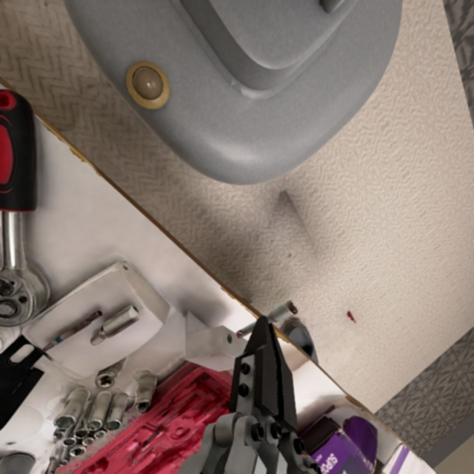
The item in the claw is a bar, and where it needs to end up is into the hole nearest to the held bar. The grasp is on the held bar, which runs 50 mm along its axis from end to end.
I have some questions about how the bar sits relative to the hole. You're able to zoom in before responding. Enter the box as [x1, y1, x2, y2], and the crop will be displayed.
[200, 310, 300, 410]
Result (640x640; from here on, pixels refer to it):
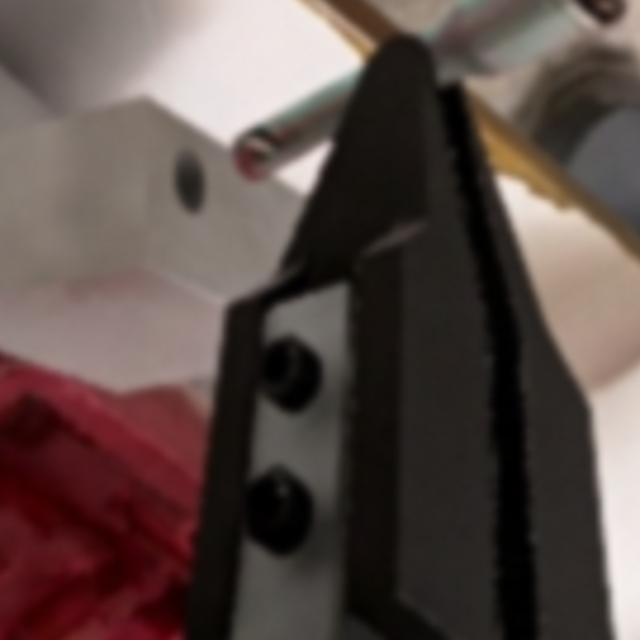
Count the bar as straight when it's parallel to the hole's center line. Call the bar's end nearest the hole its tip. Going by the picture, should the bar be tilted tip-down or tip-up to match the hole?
tip-up
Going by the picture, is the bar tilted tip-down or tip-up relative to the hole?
tip-down
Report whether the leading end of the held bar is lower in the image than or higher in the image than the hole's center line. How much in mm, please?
0.7 mm higher
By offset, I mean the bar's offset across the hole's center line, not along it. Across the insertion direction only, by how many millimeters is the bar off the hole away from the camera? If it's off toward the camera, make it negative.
+3.6 mm
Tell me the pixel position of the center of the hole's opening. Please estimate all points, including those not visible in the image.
[189, 180]
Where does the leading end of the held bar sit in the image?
[243, 160]
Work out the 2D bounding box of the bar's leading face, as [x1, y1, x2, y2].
[228, 136, 257, 185]
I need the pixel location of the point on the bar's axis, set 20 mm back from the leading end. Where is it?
[382, 88]
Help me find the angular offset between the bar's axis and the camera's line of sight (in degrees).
61
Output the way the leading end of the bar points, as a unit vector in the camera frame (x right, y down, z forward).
[-0.79, 0.54, 0.28]
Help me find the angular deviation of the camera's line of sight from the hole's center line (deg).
61
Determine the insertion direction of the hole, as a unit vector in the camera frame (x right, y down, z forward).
[-0.87, 0.37, 0.33]
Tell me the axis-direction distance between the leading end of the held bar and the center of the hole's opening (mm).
5.5
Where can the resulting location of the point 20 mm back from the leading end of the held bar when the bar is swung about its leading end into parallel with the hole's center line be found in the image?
[396, 123]
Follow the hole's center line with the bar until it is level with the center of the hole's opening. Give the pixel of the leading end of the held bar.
[203, 170]
